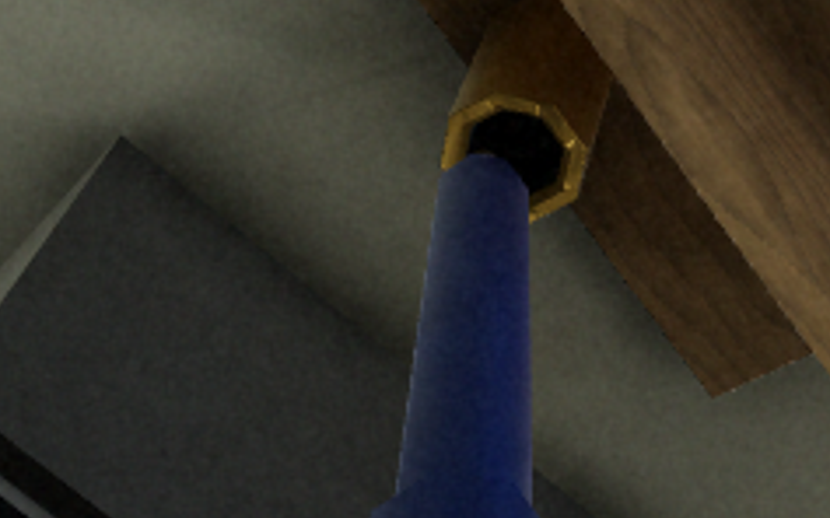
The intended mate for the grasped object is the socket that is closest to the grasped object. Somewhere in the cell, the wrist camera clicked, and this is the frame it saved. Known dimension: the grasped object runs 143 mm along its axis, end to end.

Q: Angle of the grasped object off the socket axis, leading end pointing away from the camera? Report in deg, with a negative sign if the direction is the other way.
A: 16
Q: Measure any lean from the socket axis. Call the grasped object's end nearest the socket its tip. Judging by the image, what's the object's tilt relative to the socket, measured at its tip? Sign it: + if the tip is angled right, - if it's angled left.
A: -5°
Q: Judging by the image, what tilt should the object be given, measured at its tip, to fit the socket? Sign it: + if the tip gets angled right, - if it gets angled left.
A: 5°
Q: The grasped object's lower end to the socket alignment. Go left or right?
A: Right
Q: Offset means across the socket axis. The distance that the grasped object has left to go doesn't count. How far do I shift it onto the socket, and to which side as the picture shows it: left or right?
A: 3 mm to the right
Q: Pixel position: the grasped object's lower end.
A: (483, 160)
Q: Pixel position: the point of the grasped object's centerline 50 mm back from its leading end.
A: (474, 313)
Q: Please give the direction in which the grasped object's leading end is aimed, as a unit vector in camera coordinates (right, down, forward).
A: [0.01, -0.18, 0.98]
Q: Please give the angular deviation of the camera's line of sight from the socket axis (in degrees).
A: 32 deg
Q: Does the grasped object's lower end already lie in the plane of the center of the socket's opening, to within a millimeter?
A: Yes
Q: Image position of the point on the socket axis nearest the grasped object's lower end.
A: (511, 161)
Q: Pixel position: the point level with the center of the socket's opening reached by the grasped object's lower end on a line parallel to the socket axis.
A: (484, 157)
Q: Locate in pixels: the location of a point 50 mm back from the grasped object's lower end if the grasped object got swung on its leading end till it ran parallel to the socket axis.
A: (385, 420)
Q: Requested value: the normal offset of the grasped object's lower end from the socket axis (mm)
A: 3 mm
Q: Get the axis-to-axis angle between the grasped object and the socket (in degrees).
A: 17 deg
